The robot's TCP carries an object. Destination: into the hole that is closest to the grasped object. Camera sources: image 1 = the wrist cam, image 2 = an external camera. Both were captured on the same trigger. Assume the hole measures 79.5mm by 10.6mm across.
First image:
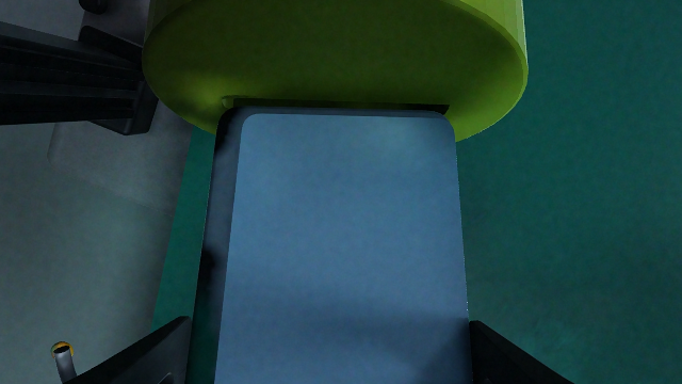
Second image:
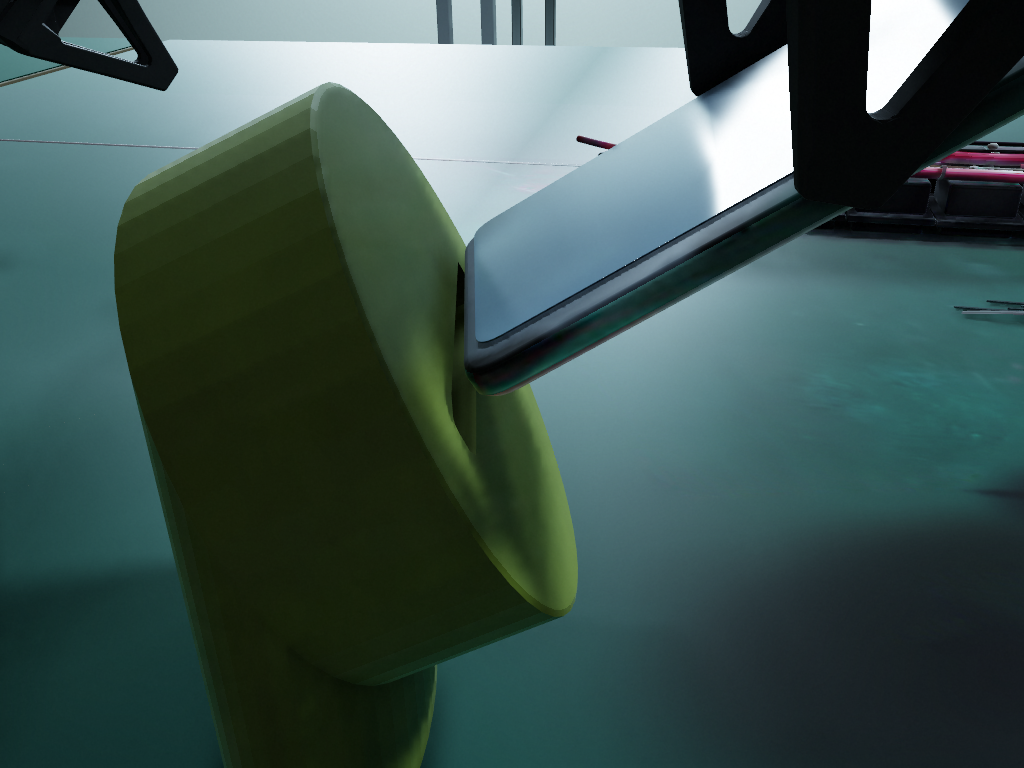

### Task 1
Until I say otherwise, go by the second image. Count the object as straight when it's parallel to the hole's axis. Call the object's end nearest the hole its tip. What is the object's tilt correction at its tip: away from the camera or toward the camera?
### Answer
The tip needs 2° toward the camera.
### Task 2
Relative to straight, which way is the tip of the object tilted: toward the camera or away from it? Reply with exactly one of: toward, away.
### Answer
away
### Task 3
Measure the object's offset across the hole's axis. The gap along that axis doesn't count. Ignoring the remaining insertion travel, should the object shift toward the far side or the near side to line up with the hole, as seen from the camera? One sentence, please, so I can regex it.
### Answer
It should shift toward the far side.
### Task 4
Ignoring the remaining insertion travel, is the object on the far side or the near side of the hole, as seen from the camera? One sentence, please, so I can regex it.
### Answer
It is on the near side.
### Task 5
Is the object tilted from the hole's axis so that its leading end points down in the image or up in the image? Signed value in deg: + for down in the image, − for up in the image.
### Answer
5
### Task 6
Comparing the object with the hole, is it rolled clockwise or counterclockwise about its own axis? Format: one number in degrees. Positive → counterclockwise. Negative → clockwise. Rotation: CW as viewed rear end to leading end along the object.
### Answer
0
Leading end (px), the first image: (335, 111)
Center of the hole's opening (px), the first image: (335, 107)
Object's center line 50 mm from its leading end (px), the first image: (331, 260)
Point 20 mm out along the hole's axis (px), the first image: (333, 161)
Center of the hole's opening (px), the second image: (465, 345)
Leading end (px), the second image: (469, 312)
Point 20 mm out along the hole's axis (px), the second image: (547, 308)
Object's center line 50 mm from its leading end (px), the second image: (673, 196)
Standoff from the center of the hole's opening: 4.3 mm
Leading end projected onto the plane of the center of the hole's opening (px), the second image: (452, 320)
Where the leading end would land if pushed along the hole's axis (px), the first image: (336, 99)
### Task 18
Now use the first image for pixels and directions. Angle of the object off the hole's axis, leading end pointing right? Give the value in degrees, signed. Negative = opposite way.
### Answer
0
